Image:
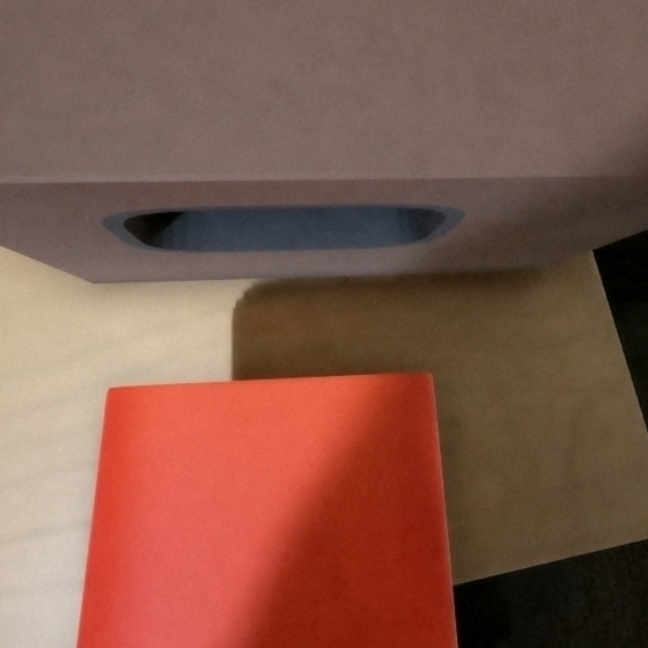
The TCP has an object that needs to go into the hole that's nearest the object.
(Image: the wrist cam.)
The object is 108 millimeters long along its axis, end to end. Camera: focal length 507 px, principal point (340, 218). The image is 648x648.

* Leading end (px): (275, 380)
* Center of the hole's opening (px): (289, 232)
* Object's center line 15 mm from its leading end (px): (274, 507)
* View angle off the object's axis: 87 deg
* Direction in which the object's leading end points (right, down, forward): [-0.04, -0.94, 0.35]
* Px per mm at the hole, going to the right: 7.0
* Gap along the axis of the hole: 20 mm
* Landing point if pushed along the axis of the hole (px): (273, 234)

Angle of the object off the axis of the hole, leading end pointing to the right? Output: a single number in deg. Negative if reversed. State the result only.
1

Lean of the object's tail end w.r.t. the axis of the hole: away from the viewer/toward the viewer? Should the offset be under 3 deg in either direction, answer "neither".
Toward
